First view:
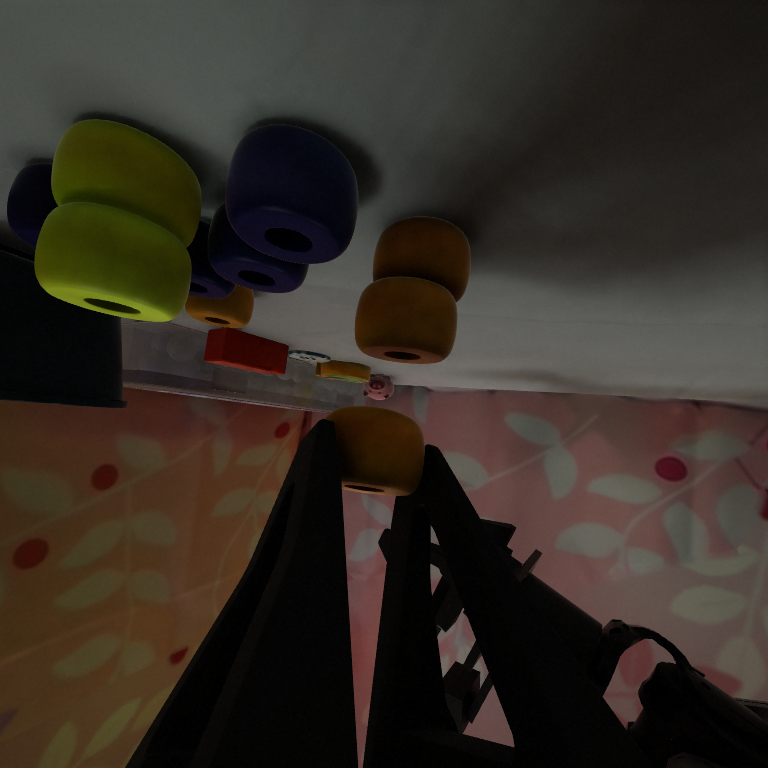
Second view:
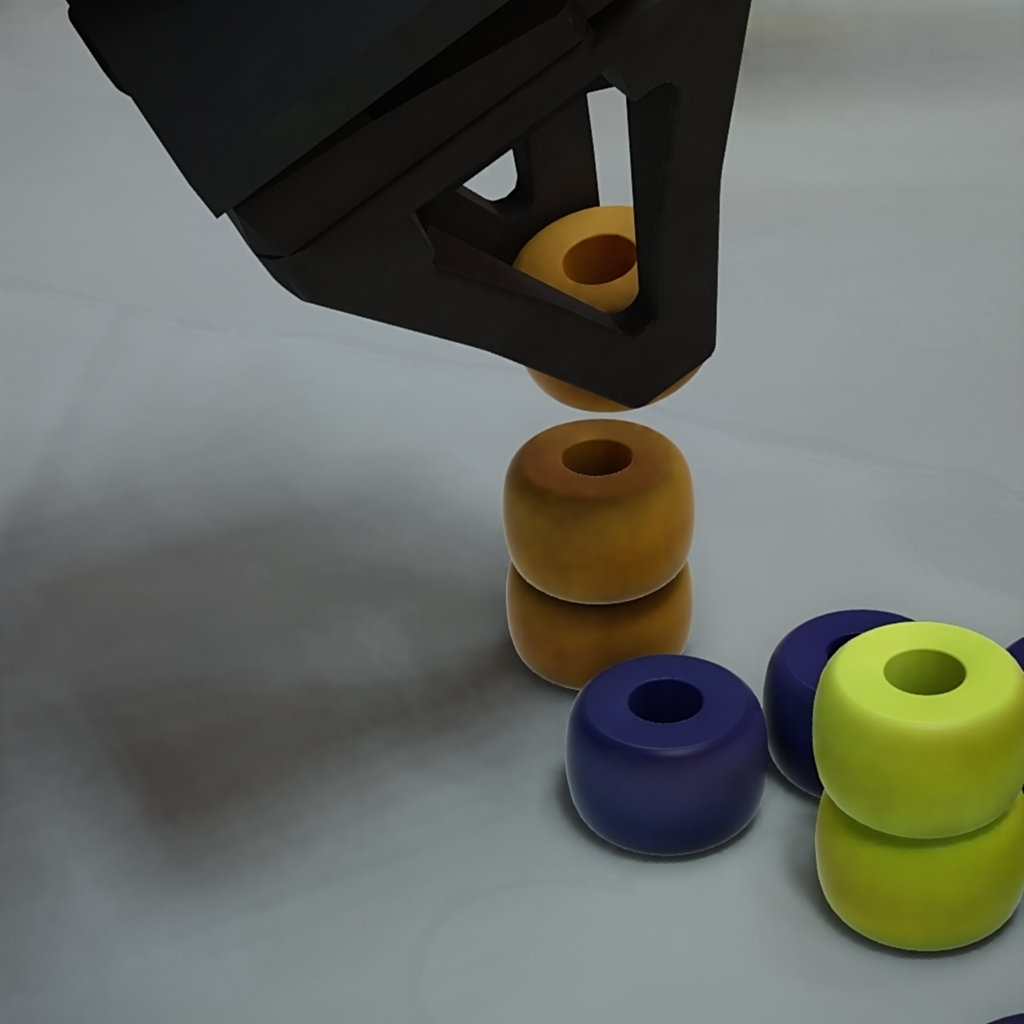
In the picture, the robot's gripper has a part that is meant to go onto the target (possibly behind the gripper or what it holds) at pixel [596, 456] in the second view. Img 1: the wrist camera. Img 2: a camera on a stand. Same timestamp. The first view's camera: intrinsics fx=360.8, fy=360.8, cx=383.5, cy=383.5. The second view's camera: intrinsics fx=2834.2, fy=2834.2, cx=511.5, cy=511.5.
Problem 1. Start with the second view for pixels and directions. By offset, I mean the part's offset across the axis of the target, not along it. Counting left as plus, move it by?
4.1 mm
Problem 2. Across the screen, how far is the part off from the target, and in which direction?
4.1 mm to the right
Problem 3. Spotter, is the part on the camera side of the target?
Yes
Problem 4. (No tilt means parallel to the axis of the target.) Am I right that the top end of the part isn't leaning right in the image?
Yes
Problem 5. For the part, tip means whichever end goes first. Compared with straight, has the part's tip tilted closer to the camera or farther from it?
Farther from the camera.
